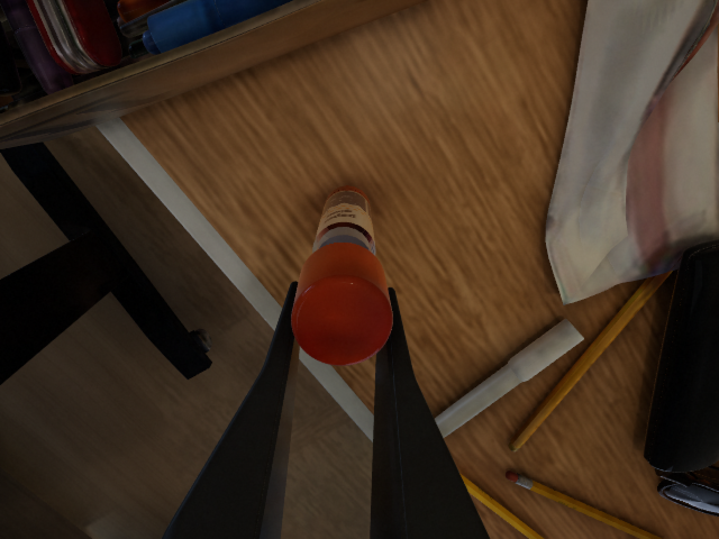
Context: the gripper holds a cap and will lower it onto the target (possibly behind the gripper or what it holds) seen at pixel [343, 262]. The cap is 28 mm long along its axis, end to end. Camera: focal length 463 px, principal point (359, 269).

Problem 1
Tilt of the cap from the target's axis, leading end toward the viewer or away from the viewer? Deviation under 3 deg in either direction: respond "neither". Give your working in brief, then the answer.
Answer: If it were straight, the cap would be seen about 23° from end-on
It's seen about 23° from end-on
Its rear end leans 23 - 23 = 0°
Answer: neither
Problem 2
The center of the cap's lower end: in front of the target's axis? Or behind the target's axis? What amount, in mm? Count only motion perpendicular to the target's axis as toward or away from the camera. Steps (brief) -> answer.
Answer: Leading end at (342, 282), target at (343, 262)
Gap along the axis ≈ 31.6 mm
Pushed straight on, it lands at (343, 249)
Its miss has a component of 12.4 px toward the viewer
Scale that way ≈ 2.5 px/mm
Offset = 12.4 / 2.5 = 5.0 mm
Answer: 5.0 mm in front
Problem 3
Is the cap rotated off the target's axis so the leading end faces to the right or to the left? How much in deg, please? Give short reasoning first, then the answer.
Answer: Leading end at (342, 282)
20 mm back along its center line: (343, 311)
If it were straight, that would be at (342, 311)
The difference has a component of 1.9 px to the right
At about 3.69 px/mm, that's 1.9 / 3.69 = 0.5 mm
Its rear end leans asin(0.5 / 20) = 1° that way, so its leading end points to the left
Answer: 1 deg left
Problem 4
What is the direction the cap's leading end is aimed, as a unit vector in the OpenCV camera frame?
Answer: [-0.05, -0.37, 0.93]
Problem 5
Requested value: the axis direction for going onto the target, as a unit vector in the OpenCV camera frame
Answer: [-0.03, -0.36, 0.93]
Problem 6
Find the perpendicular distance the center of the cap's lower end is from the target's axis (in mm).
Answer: 5.0
